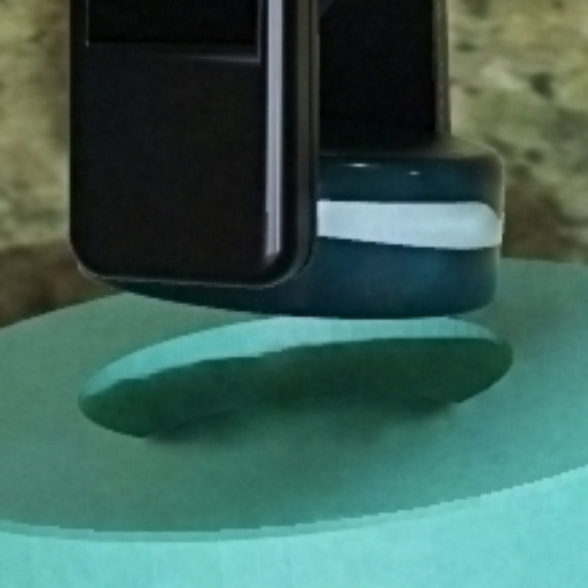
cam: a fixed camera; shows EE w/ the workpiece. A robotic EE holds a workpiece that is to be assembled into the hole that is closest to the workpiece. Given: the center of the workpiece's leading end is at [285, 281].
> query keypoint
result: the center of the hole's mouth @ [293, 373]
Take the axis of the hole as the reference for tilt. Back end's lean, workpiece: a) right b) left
a
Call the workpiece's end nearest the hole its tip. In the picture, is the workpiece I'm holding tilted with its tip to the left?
Yes
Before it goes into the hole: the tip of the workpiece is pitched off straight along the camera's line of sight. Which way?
Toward the lens
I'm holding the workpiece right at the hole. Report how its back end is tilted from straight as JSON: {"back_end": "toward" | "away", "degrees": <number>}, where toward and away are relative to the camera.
{"back_end": "away", "degrees": 5.2}
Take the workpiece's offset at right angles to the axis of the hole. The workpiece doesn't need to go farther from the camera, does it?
No, it doesn't.
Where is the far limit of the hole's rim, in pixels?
[286, 316]
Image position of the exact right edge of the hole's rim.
[512, 349]
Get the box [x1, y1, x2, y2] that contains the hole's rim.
[77, 312, 512, 444]
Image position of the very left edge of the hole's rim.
[77, 397]
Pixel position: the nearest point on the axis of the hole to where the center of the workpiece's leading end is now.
[283, 289]
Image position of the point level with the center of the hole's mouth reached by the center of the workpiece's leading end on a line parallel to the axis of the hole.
[295, 364]
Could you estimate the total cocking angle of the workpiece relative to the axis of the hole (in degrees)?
11.9°
